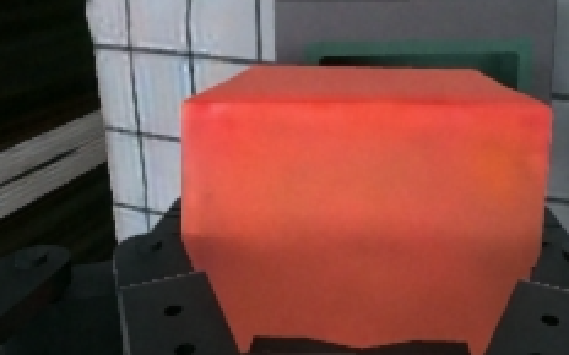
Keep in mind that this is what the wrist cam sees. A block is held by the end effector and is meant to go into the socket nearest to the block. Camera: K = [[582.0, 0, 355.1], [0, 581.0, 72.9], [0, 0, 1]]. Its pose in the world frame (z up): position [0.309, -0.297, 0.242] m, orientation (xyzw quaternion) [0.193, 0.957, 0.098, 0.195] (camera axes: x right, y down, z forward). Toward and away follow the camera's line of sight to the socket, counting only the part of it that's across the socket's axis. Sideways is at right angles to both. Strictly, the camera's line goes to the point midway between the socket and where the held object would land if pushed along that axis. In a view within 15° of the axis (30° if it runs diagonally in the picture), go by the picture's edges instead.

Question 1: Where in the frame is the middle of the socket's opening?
(419, 151)

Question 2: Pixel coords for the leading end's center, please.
(361, 177)

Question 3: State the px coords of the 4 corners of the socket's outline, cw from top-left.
(318, 56), (519, 51), (509, 237), (321, 249)

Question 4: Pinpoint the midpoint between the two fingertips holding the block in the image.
(361, 213)

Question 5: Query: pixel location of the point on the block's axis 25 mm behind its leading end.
(361, 205)

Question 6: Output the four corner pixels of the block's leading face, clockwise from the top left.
(250, 64), (478, 69), (468, 285), (250, 279)

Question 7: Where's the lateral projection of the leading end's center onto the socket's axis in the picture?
(435, 175)

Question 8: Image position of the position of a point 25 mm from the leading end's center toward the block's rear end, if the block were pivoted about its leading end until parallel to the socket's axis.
(374, 211)

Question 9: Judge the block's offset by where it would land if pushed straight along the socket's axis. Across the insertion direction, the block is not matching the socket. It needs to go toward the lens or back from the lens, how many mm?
Back from the lens, 11.3 mm.

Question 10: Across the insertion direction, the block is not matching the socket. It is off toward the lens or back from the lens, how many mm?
Toward the lens, 11.3 mm.

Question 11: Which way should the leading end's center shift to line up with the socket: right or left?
Right

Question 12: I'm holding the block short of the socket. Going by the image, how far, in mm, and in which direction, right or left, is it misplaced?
20.7 mm, left

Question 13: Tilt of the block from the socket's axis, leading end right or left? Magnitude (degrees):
5.1 deg right

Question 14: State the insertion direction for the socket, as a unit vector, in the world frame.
[0.44, -0.12, -0.89]

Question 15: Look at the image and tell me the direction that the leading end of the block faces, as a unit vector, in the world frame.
[0.35, 0.00, -0.94]

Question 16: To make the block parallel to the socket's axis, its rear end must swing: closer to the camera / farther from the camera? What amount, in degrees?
7.3 deg farther

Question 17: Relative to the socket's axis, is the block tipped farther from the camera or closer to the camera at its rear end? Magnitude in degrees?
7.3 deg closer

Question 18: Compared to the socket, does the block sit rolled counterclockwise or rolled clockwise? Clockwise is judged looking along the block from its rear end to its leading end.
Clockwise

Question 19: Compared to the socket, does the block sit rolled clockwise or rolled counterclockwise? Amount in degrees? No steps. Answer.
1.5 deg clockwise
